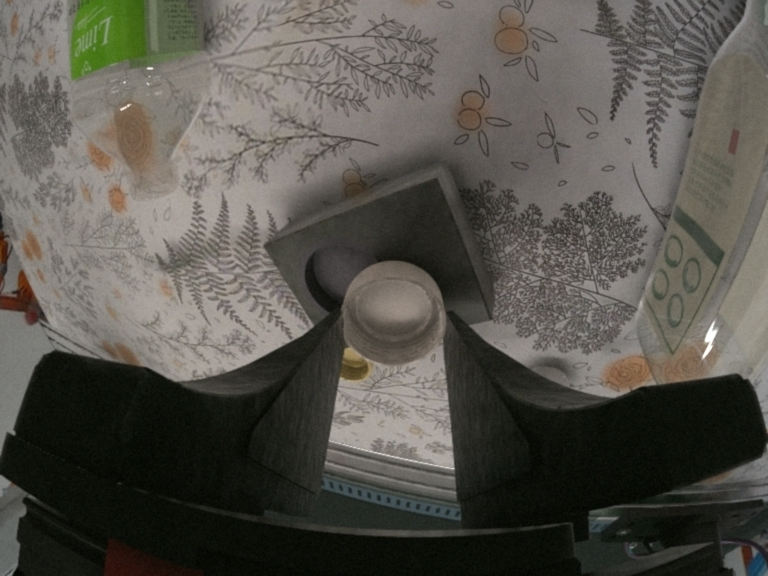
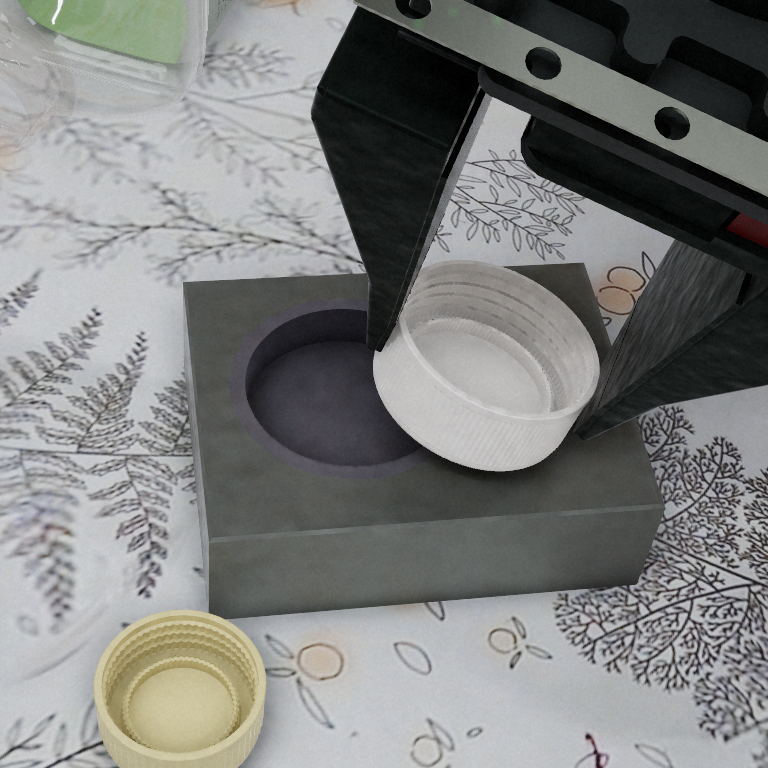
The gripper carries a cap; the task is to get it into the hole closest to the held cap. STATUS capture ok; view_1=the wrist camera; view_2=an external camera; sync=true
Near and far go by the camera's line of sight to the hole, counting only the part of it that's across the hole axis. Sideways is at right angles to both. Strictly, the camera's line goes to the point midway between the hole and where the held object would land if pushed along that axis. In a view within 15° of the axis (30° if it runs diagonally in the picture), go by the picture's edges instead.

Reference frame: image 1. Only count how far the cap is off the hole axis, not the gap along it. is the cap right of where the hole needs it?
yes

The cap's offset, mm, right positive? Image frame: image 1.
22 mm

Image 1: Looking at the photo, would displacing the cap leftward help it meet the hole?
Yes

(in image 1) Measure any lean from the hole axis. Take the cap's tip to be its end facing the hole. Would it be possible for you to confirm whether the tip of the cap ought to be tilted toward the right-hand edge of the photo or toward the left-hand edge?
It ought to be tilted toward the right-hand edge.

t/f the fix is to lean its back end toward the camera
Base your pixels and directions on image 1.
false

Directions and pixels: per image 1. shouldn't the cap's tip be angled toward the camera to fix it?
yes
